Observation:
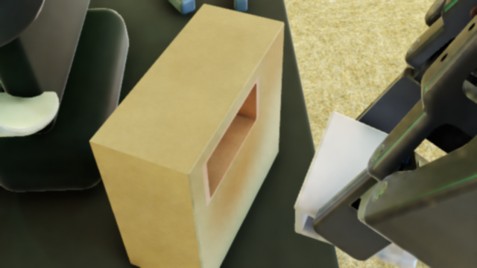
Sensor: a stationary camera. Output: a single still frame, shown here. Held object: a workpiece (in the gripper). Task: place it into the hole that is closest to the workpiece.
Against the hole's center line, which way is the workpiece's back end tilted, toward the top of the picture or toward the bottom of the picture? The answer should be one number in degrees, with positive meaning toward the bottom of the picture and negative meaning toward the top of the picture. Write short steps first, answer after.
Leading end at (312, 169)
10 mm back along its center line: (339, 177)
If it were straight, that would be at (339, 178)
The difference has a component of 0.4 px toward the top of the picture
At about 2.79 px/mm, that's 0.4 / 2.79 = 0.1 mm
Its back end leans asin(0.1 / 10) = 1° that way, so its leading end points toward the bottom of the picture
Answer: -1
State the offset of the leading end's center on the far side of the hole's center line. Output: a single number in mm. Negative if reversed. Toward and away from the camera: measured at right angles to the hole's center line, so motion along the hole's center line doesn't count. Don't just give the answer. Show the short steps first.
Leading end at (312, 169), hole at (233, 138)
Gap along the axis ≈ 31.0 mm
Pushed straight in, it lands at (234, 145)
Its miss has a component of 2.5 px to the far side
Scale that way ≈ 0.77 px/mm
Offset = 2.5 / 0.77 = 3.2 mm
Answer: 3.2
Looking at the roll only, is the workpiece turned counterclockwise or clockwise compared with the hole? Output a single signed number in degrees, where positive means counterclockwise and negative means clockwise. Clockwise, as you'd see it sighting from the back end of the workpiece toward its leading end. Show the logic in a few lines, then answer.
Across its leading end, its midline runs from (293, 219) to (329, 125)
Matched to the hole, that would run from (293, 215) to (329, 129)
So it's rolled about 7° counterclockwise
Answer: 7
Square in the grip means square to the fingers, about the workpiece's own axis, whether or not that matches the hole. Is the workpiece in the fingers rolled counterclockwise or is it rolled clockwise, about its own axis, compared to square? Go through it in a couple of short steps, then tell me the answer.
Across its leading end, its midline runs from (293, 219) to (329, 125)
Square in the fingers, that would run from (293, 212) to (328, 132)
So it's rolled about 12° counterclockwise
Answer: counterclockwise
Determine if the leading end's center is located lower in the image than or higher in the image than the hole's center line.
lower
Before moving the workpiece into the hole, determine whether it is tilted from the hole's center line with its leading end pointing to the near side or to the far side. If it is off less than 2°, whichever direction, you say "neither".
neither
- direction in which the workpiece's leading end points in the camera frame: [-0.92, -0.27, 0.28]
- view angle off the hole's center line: 73°
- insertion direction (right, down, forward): [-0.92, -0.28, 0.29]
